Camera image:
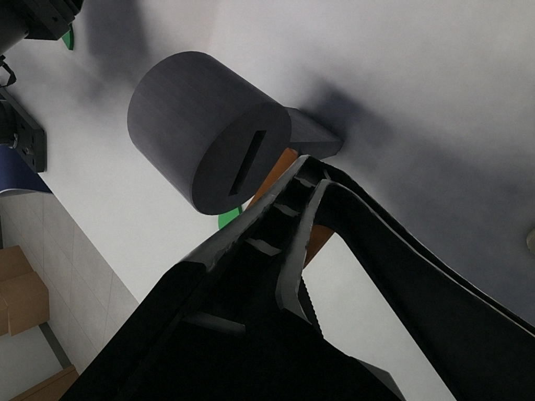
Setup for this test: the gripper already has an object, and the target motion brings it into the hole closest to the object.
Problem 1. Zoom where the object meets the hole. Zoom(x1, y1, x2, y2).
zoom(140, 70, 370, 300)
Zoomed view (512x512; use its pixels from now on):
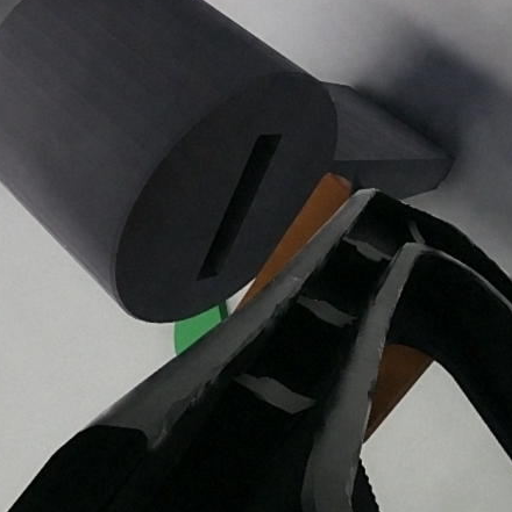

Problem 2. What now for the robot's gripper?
Swing the object's tail end 3° up in the image and 4° away from the camera, pivoting on its leading end. Turn it 11° counterclockwise, as seen from its tail end. Shift the object 0.7 cm away from the camera. Then guide it straight in.

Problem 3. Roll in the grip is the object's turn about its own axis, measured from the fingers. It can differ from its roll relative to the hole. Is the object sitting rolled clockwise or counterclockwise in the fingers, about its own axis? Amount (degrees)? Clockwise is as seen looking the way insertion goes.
Clockwise, 12°
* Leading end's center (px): (282, 249)
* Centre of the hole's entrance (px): (237, 211)
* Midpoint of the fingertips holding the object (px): (340, 317)
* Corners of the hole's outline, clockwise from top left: (258, 134), (283, 133), (219, 275), (195, 281)
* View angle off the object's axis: 62°
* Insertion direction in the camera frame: [-0.69, -0.62, 0.37]
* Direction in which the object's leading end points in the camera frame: [-0.64, -0.64, 0.43]
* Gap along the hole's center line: 1.3 cm
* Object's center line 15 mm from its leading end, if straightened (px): (362, 317)
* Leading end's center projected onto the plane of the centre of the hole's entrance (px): (220, 196)
